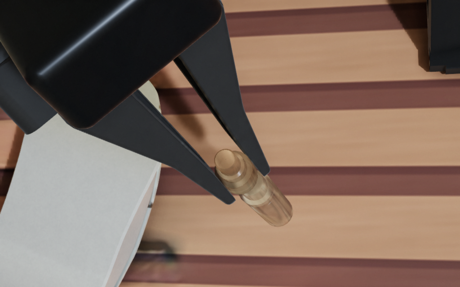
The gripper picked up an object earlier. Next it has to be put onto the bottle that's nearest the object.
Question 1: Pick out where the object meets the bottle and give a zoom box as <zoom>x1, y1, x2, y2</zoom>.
<zoom>180, 130, 280, 230</zoom>
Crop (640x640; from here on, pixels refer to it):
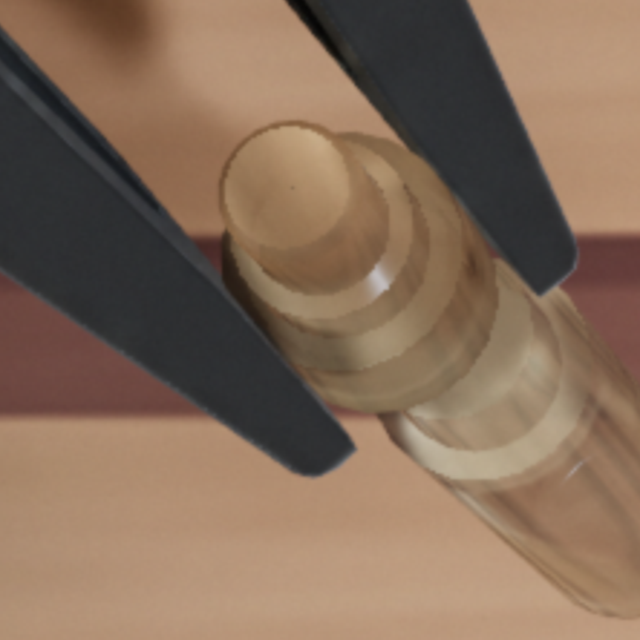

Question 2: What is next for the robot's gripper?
Move the object 3.4 mm right and 1.9 mm down in the image. Then push it straight on.
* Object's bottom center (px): (381, 297)
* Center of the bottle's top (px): (445, 333)
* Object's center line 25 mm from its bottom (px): (301, 203)
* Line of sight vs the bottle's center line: 16°
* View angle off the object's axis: 16°
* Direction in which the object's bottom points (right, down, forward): [0.19, 0.24, 0.95]
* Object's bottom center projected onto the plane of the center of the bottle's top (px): (388, 304)
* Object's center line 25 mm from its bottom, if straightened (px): (290, 200)
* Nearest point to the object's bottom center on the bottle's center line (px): (439, 326)
